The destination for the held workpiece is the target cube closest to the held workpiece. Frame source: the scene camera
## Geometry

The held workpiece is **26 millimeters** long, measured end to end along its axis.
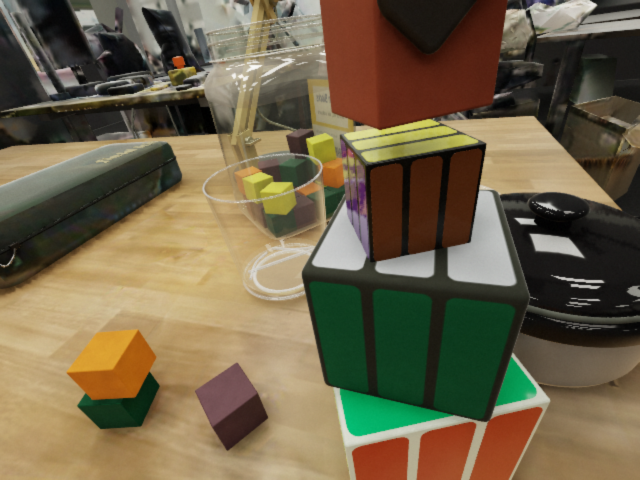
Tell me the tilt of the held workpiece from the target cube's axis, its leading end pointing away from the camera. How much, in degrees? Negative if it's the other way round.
-1
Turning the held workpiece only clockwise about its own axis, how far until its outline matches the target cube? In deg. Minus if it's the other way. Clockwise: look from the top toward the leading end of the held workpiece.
10
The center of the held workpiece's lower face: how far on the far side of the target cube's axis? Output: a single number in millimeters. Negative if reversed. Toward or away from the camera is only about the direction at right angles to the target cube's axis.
-8.2
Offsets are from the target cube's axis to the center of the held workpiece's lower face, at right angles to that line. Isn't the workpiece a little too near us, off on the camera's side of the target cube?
Yes
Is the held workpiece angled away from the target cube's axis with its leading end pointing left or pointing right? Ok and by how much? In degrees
1° right
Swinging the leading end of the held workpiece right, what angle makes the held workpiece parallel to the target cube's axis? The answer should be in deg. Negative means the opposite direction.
-1
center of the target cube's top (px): (403, 137)
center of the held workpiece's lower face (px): (403, 109)
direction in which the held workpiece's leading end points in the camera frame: [0.13, 0.84, 0.52]
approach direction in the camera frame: [0.13, 0.83, 0.54]
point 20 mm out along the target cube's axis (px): (404, 48)
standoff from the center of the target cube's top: 8.6 mm
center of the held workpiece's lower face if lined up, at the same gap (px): (403, 102)
